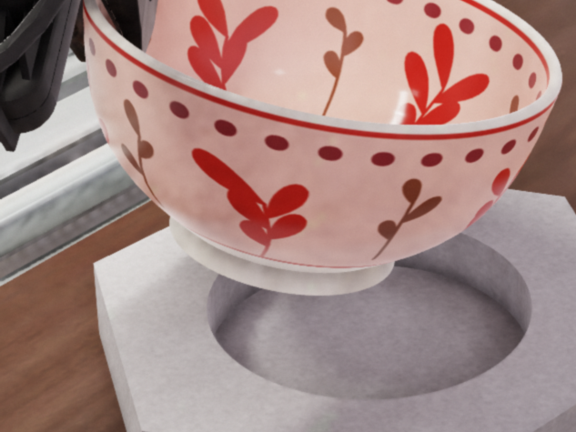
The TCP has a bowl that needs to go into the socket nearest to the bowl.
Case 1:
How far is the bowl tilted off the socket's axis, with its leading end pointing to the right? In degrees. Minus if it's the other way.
-11.5
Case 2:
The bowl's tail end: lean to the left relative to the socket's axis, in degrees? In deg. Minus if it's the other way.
-11.5
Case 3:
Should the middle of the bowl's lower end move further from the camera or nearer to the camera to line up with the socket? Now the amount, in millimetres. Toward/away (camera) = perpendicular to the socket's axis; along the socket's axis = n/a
nearer, 6.1 mm
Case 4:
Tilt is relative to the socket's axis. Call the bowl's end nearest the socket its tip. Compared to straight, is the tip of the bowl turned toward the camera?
Yes
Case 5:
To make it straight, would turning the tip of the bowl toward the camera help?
No
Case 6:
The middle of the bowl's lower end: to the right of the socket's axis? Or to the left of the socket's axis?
left
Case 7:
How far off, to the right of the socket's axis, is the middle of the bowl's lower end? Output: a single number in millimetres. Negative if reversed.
-20.7
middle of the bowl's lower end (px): [282, 239]
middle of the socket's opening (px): [369, 303]
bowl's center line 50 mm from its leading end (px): [320, 49]
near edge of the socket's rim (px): [373, 399]
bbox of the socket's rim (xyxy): [207, 217, 532, 399]
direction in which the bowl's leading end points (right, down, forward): [-0.19, 0.88, 0.44]
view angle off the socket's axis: 56.0°
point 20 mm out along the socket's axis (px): [368, 233]
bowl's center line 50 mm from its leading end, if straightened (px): [277, 56]
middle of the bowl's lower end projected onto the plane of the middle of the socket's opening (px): [284, 290]
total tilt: 13.0°
